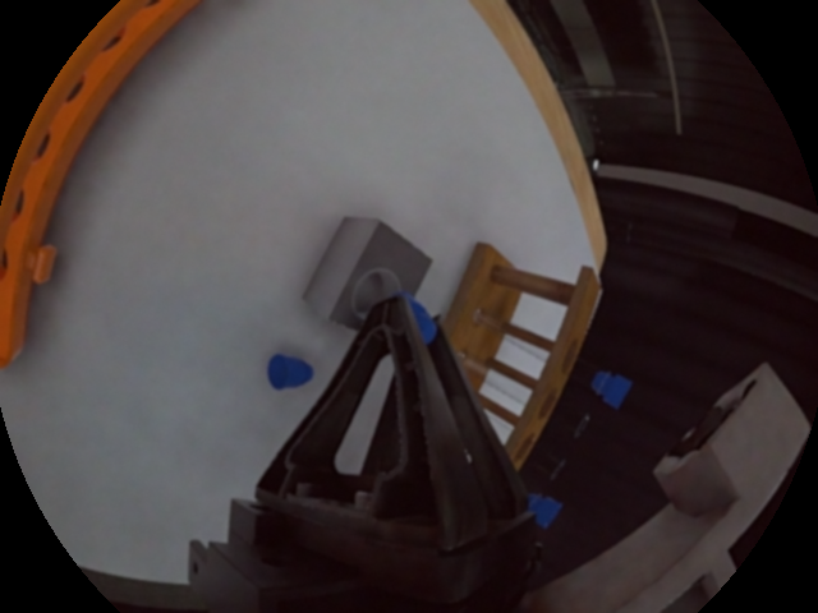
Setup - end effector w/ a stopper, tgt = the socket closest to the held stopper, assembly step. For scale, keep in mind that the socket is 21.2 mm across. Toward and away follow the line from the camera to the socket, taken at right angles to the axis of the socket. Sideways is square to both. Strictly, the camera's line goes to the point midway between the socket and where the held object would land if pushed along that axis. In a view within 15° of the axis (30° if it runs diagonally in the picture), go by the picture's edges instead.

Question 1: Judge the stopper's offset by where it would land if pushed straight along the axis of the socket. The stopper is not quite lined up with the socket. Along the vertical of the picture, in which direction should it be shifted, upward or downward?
Upward
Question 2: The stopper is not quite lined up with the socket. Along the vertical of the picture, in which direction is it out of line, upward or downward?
Downward
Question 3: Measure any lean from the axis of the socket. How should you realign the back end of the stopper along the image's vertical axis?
Tilt it up
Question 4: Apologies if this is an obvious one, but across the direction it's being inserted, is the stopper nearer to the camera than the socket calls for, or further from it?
further
